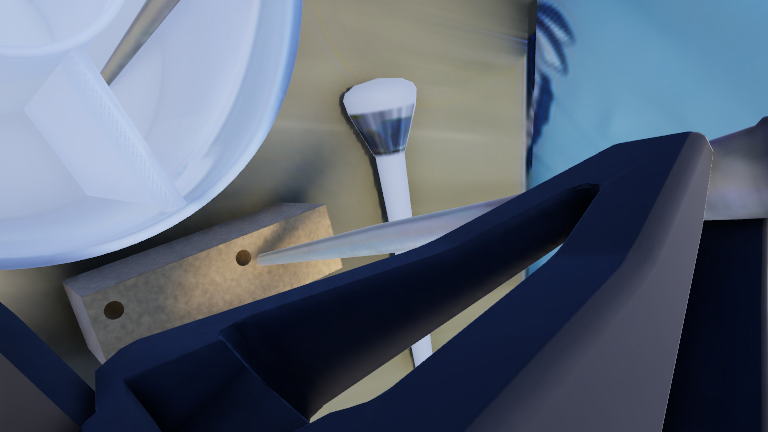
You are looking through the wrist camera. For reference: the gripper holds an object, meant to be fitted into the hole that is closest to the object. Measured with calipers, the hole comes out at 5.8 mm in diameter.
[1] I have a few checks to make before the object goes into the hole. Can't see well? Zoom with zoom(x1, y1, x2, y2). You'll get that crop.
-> zoom(210, 200, 310, 300)
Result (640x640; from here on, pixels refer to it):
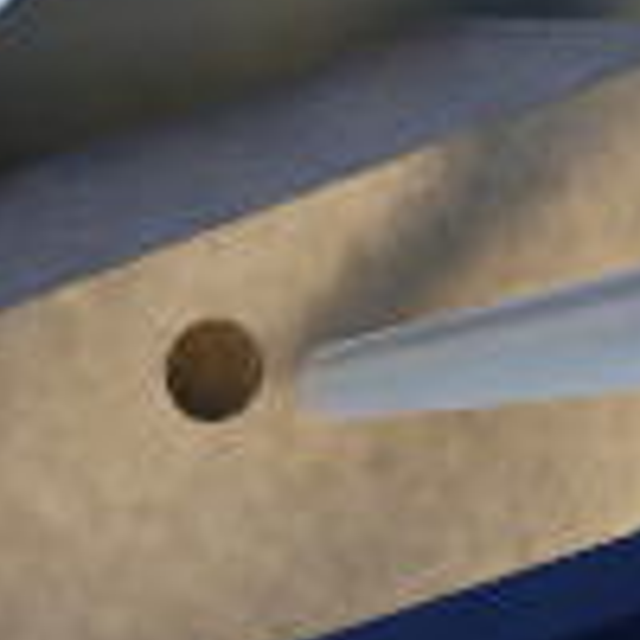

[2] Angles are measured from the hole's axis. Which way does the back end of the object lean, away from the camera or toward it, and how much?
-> Toward the camera, 3.7 degrees.

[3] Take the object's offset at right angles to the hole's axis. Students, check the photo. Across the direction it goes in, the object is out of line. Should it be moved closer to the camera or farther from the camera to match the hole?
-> Closer

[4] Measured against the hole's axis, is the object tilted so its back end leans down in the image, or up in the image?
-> Up

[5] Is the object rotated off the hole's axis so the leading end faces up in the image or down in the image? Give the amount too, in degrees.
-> Down, 9.0 deg

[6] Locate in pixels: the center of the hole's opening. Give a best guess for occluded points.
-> (214, 370)

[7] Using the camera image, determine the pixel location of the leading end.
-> (323, 385)

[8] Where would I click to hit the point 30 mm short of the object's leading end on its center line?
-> (581, 340)

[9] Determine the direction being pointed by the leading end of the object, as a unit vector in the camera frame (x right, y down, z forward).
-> [-0.58, 0.13, 0.80]

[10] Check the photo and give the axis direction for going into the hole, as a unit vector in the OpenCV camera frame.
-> [-0.61, -0.03, 0.80]

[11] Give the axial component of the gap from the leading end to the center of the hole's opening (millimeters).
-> 9 mm

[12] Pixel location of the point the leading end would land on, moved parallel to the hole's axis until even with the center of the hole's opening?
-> (251, 368)

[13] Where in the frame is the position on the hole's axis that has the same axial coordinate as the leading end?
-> (284, 386)
